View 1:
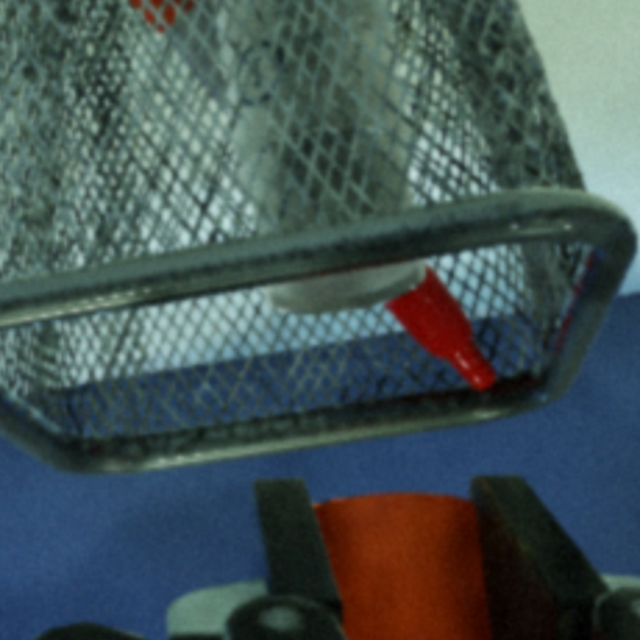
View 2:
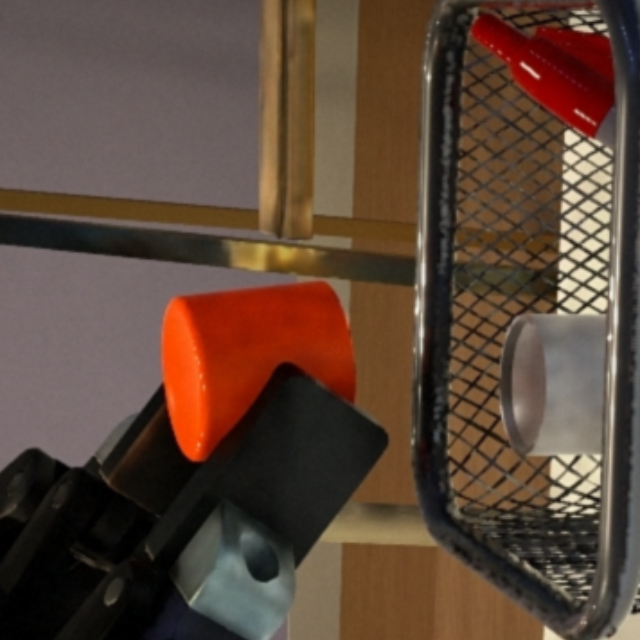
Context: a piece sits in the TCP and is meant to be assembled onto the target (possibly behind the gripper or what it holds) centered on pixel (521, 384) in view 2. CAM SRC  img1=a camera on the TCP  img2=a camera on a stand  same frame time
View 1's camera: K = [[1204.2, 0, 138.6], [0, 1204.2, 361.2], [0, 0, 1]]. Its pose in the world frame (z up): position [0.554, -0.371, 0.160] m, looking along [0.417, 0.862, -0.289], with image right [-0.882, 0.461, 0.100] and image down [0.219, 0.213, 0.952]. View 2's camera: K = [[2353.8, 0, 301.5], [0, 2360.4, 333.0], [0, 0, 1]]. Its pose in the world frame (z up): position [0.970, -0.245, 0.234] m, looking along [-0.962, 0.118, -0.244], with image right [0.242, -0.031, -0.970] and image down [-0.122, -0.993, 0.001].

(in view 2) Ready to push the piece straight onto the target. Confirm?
Not yet. Tilt the piece's back end 6° up in the image and 2° farther from the camera, pivoting on its leading end. Move the piece 4 mm down in the image and 1 mm farther from the camera. Then push it straight on.
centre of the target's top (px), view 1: (344, 287)
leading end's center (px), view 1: (380, 517)
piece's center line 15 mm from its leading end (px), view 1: (391, 624)
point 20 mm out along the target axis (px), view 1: (365, 420)
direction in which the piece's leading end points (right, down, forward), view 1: [-0.02, -0.93, 0.37]
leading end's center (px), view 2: (330, 362)
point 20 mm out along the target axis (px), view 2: (407, 385)
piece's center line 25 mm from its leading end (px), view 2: (182, 379)
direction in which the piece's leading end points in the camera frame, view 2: [0.95, -0.10, 0.28]
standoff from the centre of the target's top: 33 mm
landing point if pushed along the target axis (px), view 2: (522, 361)
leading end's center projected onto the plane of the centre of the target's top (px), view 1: (345, 296)
